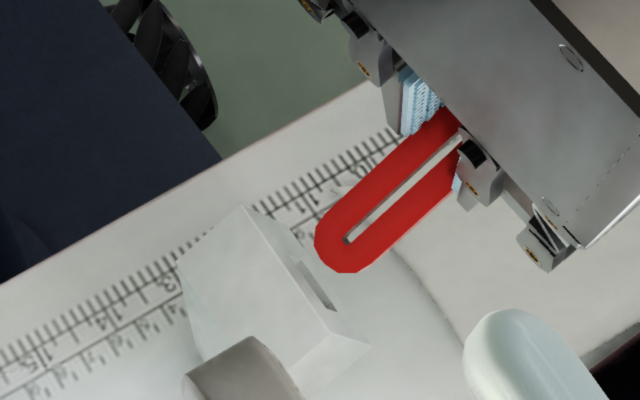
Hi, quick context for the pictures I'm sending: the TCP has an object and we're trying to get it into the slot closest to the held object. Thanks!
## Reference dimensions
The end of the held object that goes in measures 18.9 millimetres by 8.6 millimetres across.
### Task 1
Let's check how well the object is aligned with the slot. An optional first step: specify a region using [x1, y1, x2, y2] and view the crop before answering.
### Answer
[220, 70, 550, 400]
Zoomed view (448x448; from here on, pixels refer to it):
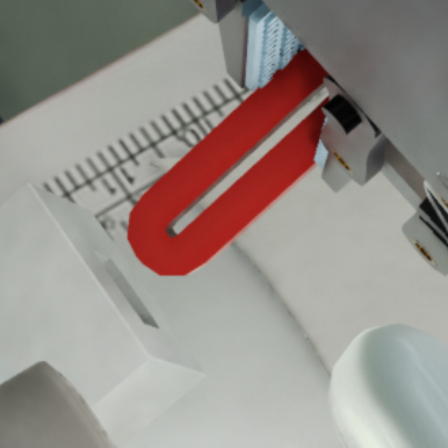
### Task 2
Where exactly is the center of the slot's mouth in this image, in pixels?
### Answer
(126, 290)
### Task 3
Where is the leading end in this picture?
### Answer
(143, 259)
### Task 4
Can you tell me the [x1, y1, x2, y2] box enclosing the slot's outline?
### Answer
[92, 250, 161, 329]
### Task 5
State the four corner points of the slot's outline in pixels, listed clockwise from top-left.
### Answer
(92, 250), (111, 258), (161, 329), (143, 323)
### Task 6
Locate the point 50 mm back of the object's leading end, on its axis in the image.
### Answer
(323, 94)
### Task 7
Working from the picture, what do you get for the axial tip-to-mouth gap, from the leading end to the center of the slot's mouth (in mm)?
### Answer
7.7 mm
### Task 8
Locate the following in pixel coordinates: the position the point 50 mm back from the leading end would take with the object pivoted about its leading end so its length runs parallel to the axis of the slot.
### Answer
(328, 100)
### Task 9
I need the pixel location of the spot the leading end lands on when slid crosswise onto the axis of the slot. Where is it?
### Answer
(154, 266)
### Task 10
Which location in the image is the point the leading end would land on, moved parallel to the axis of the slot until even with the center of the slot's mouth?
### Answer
(115, 282)
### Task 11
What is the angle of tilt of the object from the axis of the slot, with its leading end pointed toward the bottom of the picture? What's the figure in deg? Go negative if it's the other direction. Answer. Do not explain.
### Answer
2
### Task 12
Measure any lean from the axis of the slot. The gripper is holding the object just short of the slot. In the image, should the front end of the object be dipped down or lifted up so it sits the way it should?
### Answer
up
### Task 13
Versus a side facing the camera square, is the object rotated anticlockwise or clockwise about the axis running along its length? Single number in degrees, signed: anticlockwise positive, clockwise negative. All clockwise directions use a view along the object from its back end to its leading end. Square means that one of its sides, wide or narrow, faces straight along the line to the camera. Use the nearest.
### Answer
-6
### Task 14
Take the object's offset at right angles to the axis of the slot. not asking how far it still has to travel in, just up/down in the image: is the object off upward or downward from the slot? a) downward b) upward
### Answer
b
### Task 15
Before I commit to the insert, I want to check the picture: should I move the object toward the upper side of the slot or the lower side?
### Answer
Move it toward the lower side in the picture.
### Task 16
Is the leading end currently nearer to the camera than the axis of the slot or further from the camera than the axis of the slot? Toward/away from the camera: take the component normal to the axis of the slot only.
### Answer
Nearer
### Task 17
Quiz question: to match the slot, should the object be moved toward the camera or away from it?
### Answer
Away from it
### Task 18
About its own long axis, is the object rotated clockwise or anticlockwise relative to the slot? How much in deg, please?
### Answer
Anticlockwise, 17 degrees
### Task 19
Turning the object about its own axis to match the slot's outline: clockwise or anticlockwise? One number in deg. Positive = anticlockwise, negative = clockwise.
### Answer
-17
